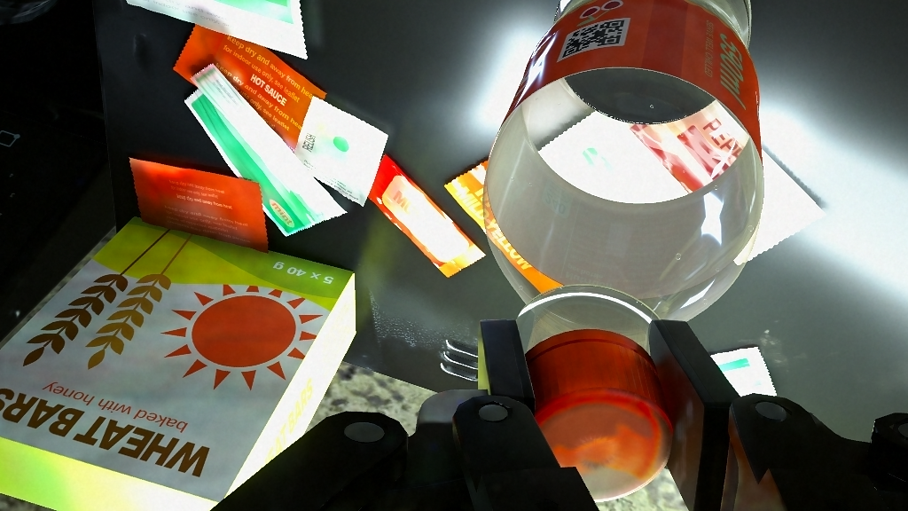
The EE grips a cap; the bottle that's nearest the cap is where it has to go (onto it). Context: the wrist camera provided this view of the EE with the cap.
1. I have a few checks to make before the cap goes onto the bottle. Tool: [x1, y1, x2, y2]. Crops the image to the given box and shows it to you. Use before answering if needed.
[430, 171, 770, 511]
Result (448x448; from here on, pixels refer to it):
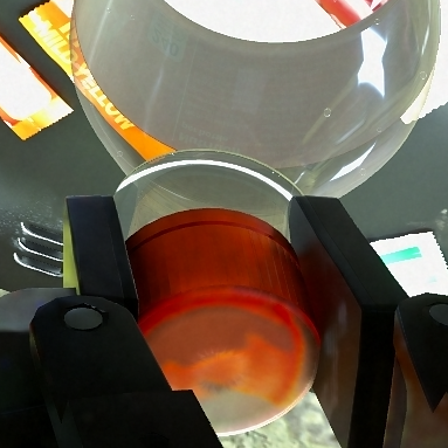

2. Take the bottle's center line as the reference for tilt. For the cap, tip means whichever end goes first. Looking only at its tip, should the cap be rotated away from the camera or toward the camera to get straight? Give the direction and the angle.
Toward the camera, 7°

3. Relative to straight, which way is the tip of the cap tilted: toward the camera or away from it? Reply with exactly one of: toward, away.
away

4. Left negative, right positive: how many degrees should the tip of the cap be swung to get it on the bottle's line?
14°

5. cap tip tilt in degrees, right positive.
-14
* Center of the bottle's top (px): [211, 237]
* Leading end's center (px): [201, 286]
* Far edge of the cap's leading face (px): [191, 358]
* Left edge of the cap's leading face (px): [103, 282]
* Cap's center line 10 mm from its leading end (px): [210, 333]
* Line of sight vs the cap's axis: 42°
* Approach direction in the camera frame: [0.25, -0.60, 0.76]
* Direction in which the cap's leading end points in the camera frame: [0.01, -0.53, 0.85]
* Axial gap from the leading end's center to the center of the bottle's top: 1.04 cm
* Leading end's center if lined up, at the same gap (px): [202, 285]
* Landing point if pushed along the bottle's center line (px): [210, 238]
